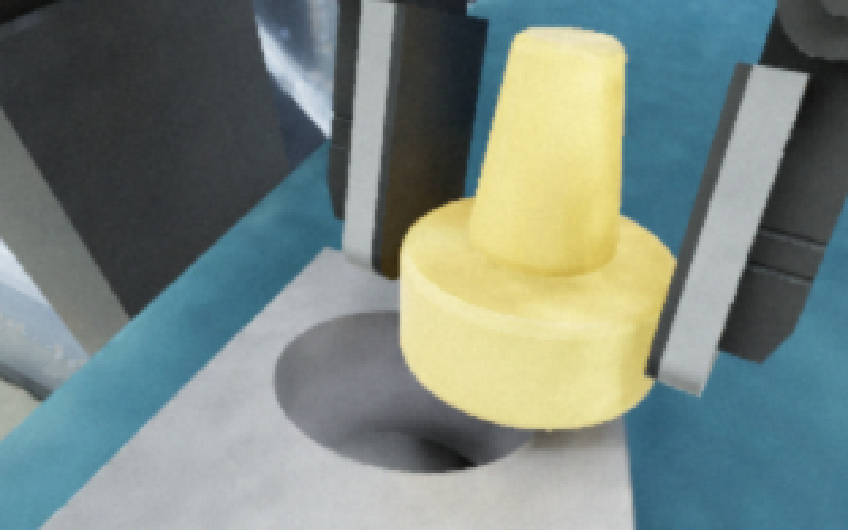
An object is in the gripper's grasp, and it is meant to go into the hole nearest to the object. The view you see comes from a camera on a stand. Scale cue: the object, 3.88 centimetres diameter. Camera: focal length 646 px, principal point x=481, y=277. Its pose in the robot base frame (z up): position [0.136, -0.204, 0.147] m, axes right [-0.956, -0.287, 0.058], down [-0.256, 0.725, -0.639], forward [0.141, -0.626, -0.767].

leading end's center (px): x=527, y=344
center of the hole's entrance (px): x=413, y=377
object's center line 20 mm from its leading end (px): x=544, y=227
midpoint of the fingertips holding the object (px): x=538, y=270
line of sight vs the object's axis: 54.1°
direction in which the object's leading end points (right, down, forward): [-0.07, 0.86, 0.51]
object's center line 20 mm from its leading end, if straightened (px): x=557, y=223
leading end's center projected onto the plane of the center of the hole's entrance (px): x=519, y=377
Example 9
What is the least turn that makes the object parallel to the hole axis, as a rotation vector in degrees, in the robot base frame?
[6, -4, -2]
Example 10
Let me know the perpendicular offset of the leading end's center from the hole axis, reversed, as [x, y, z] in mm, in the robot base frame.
[15.0, 7.3, 3.5]
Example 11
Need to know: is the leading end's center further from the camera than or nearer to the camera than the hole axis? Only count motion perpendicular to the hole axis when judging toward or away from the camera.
further
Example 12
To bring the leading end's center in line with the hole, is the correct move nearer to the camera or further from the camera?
nearer
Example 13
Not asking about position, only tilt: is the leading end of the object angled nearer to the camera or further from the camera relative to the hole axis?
further
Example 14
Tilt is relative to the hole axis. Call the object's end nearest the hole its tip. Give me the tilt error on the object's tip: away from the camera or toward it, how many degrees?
Away from the camera, 5.7°
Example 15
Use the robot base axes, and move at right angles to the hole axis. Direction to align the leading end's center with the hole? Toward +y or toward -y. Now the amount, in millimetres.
7.3 mm +y
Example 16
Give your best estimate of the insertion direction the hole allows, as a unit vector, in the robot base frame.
[0.00, 0.43, -0.90]
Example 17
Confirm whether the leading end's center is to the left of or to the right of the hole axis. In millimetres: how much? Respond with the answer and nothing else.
16.0 mm right
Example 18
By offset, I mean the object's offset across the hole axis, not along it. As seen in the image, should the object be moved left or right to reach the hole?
Left
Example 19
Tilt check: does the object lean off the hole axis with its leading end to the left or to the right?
right
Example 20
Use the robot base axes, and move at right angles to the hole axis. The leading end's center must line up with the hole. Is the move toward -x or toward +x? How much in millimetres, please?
15.0 mm +x
